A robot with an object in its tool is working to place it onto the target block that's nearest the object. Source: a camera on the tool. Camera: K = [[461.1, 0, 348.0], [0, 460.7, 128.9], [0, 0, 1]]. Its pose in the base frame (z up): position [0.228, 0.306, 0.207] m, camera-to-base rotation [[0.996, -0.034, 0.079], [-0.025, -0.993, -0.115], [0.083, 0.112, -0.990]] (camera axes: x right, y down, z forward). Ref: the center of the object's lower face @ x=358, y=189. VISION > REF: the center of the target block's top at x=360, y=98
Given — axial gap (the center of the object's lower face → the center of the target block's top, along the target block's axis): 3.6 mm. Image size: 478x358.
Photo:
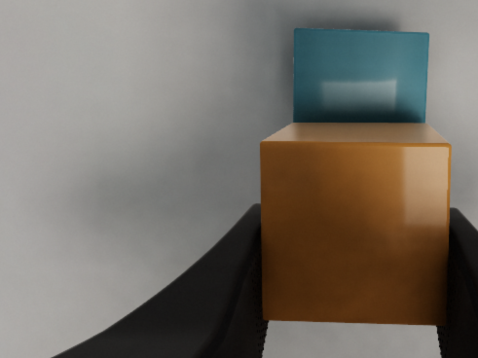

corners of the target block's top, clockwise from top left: x=293, y=26, x=431, y=31, x=424, y=165, x=291, y=164
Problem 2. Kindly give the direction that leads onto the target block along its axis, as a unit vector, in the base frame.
[0.00, 0.00, -1.00]
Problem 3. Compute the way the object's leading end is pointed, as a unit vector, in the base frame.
[0.13, 0.00, -0.99]
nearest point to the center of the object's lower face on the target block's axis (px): x=362, y=98
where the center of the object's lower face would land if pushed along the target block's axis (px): x=357, y=186
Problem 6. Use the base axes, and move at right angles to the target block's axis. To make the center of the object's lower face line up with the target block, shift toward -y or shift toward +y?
+y
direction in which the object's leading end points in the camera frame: [0.05, -0.12, 0.99]
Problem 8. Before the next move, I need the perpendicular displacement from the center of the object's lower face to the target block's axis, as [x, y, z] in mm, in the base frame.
[1.6, 26.9, 0.0]
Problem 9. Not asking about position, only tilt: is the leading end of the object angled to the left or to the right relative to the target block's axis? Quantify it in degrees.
right, 8°
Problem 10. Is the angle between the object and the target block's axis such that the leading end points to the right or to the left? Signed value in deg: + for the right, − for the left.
8
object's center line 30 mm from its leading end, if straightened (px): x=372, y=220
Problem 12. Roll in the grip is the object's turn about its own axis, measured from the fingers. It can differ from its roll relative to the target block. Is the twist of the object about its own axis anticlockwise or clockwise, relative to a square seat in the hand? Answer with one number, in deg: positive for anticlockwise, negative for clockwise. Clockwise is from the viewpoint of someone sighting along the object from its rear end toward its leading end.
1
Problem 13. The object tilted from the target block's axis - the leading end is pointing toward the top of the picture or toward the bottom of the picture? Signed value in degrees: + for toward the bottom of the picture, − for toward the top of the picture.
0
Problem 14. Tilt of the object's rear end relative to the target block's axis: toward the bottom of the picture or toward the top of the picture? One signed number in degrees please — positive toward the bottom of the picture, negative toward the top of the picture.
0
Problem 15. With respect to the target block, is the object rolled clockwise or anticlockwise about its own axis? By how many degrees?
anticlockwise, 1°
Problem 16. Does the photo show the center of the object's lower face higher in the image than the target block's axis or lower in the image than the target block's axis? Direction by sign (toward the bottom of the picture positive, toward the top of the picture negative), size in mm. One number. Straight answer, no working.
26.9
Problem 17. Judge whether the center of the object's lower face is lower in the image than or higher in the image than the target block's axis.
lower
